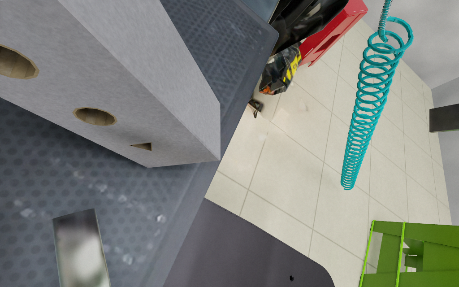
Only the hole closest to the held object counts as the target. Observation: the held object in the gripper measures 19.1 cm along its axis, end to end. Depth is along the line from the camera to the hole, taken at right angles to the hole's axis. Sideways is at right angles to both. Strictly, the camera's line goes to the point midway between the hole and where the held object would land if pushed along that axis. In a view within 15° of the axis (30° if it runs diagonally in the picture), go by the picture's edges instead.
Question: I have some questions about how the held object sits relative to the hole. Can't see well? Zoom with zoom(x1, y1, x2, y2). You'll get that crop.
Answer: zoom(0, 37, 250, 287)
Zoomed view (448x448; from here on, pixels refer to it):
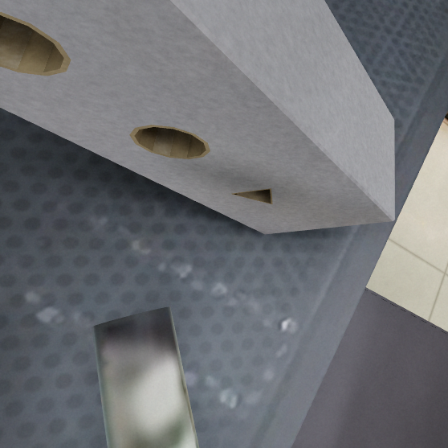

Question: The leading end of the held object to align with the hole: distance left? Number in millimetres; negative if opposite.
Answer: 0

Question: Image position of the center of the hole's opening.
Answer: [171, 143]

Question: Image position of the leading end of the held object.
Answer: [132, 316]

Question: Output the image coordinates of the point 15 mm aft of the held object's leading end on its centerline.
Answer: [147, 410]

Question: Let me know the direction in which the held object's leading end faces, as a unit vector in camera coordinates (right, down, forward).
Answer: [-0.26, -0.95, 0.17]

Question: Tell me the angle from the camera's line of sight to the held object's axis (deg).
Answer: 87°

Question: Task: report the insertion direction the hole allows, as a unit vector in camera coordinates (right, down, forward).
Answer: [-0.02, -0.93, 0.38]

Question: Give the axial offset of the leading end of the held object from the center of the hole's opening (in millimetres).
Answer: 32 mm

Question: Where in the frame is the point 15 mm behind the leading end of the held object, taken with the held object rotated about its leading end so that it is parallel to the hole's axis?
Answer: [110, 418]

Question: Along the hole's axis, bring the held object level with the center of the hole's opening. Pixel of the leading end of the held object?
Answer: [170, 142]

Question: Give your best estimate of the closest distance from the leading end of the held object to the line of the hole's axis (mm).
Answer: 0 mm

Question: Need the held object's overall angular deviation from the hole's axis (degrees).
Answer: 19°
